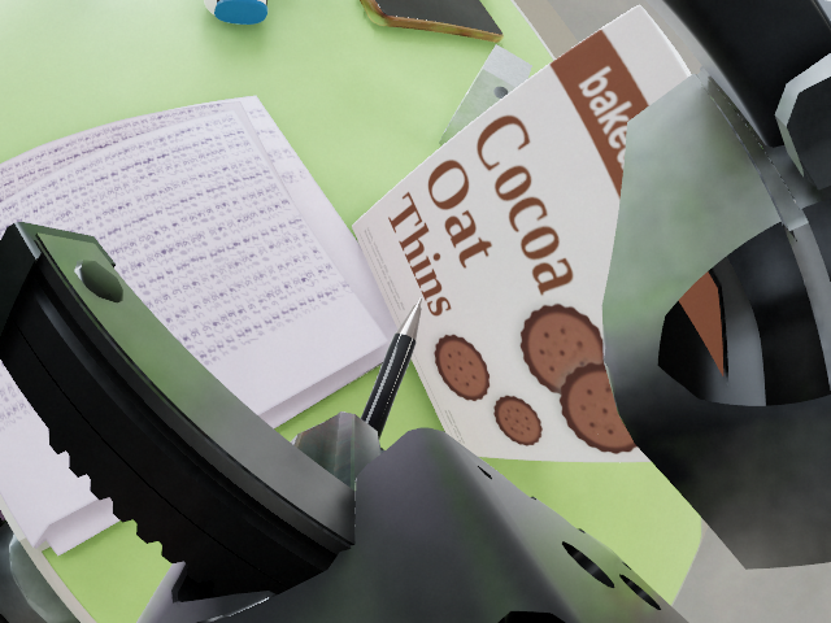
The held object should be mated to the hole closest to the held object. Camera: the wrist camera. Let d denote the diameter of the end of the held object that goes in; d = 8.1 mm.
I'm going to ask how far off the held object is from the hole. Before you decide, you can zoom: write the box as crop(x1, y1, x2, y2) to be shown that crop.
crop(300, 40, 710, 450)
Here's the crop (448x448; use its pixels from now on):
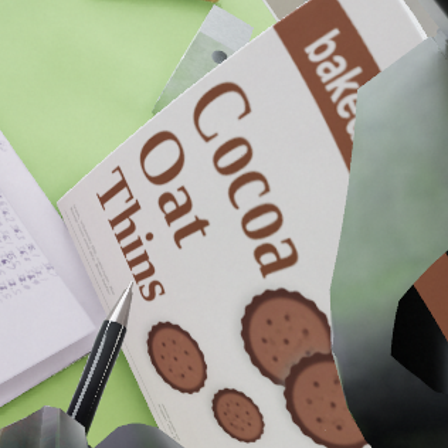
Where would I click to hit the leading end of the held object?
(132, 281)
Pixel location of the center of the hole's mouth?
(219, 57)
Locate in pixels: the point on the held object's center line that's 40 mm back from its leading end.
(86, 400)
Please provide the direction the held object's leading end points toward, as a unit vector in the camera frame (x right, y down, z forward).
[0.34, -0.86, 0.39]
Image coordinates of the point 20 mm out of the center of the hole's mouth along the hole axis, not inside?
(212, 75)
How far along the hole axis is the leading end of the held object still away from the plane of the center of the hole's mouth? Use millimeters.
150.9 mm
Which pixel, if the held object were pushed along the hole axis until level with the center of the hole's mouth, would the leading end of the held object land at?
(228, 45)
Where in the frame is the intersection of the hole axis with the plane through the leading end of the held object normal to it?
(122, 289)
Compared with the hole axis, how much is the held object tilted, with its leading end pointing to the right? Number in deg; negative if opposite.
-1
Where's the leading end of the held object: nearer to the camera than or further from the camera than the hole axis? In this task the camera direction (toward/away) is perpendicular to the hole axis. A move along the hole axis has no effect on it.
nearer
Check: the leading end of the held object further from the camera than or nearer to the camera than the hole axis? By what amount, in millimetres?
nearer, 9.4 mm
